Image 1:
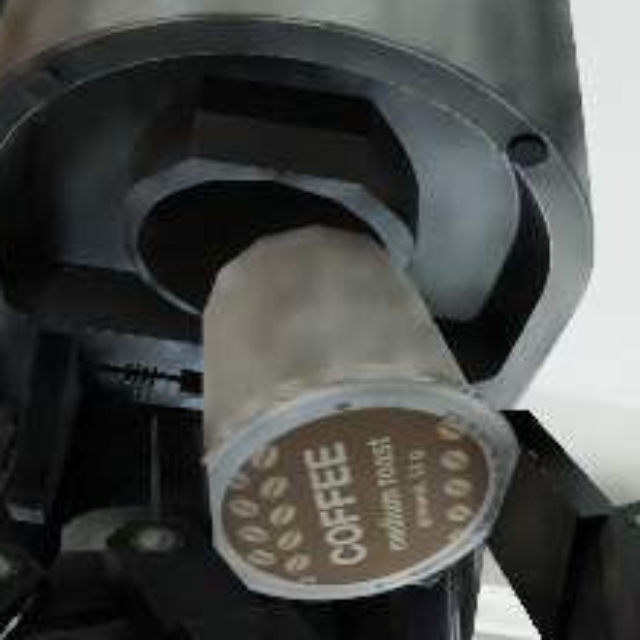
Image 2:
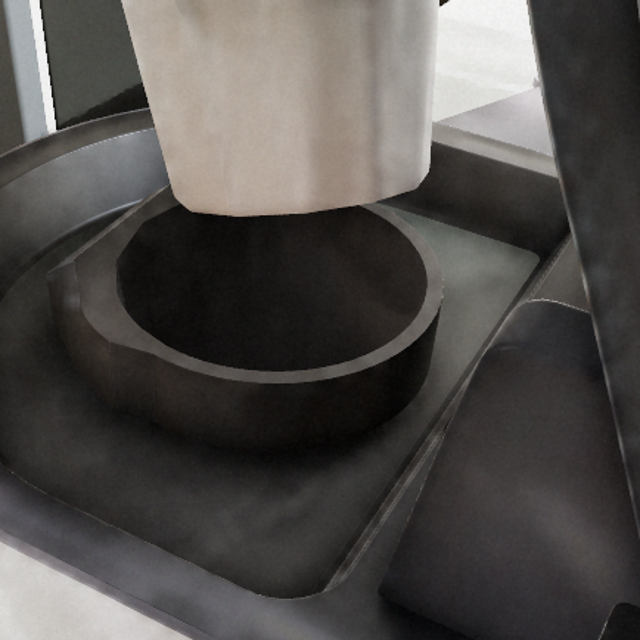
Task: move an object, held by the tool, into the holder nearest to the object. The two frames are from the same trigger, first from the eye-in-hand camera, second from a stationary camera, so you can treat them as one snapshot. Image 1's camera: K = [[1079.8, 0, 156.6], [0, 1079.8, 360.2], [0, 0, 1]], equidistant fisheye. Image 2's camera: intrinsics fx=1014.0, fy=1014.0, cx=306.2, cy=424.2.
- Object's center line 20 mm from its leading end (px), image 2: [288, 46]
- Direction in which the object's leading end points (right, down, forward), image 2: [0.09, 0.91, 0.39]
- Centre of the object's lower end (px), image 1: [307, 306]
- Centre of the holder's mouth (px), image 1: [262, 258]
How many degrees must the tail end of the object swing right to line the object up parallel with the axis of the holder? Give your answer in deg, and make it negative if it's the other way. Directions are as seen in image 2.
8
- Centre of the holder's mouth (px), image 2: [272, 271]
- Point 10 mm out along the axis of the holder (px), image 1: [256, 304]
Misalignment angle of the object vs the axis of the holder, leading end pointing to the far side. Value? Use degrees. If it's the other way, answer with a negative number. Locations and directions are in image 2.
-20
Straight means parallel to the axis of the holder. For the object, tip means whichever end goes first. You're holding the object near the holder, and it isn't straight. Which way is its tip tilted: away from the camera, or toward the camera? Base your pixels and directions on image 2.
toward
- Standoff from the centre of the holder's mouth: 9.2 mm
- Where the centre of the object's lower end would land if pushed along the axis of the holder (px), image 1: [311, 264]
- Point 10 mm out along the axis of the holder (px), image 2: [274, 212]
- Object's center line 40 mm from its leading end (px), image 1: [352, 482]
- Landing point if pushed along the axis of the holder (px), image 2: [299, 242]
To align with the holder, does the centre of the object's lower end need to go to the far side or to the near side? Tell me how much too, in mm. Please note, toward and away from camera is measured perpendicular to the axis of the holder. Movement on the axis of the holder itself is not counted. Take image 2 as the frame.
Near side, 8.0 mm
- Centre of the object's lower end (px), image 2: [302, 189]
